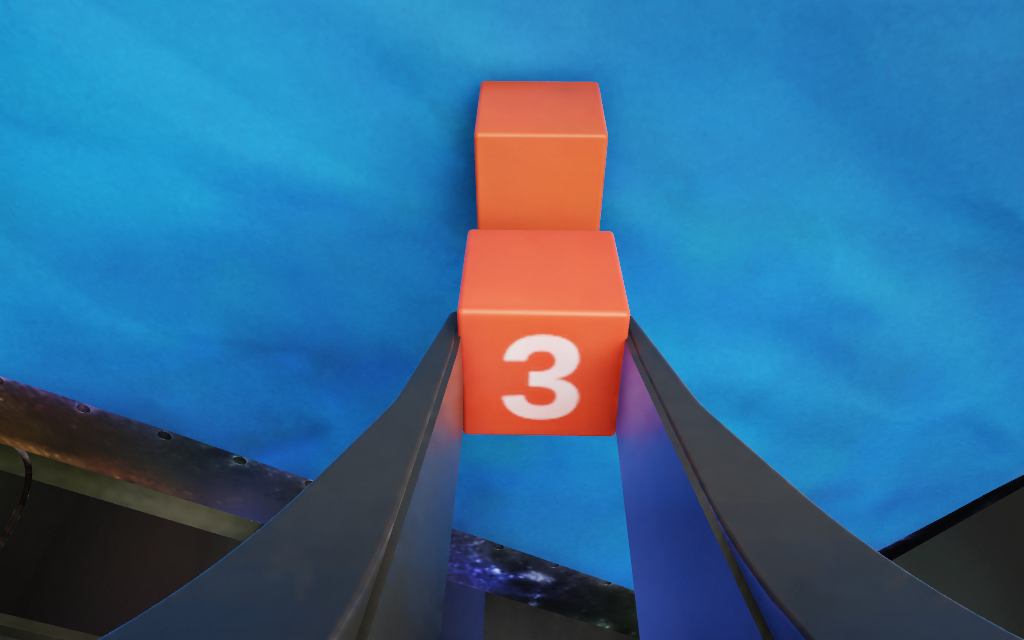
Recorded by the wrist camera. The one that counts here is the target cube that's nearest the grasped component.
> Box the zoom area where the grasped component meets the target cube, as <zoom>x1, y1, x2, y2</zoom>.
<zoom>340, 0, 810, 470</zoom>
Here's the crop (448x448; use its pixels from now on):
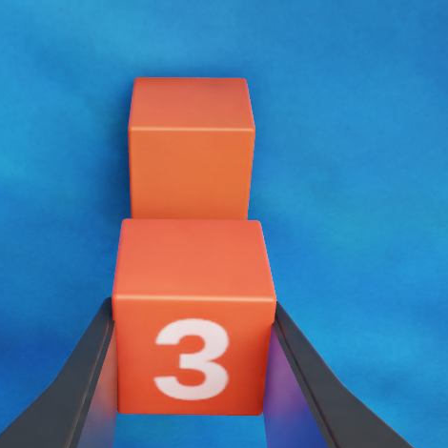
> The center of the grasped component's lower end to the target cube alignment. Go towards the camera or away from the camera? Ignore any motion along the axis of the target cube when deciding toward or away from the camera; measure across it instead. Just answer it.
Towards
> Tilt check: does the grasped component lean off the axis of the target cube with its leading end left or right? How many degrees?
0 degrees
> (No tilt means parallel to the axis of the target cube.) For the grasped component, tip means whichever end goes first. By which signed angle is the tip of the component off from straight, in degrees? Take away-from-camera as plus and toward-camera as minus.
+5°
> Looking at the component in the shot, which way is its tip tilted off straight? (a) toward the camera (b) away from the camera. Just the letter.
b
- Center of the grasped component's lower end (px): (189, 275)
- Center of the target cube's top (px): (190, 184)
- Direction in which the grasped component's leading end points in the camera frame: [0.01, -0.58, 0.81]
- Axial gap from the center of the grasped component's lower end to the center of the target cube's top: 24.5 mm
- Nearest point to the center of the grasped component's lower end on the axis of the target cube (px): (191, 242)
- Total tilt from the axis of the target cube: 5 degrees
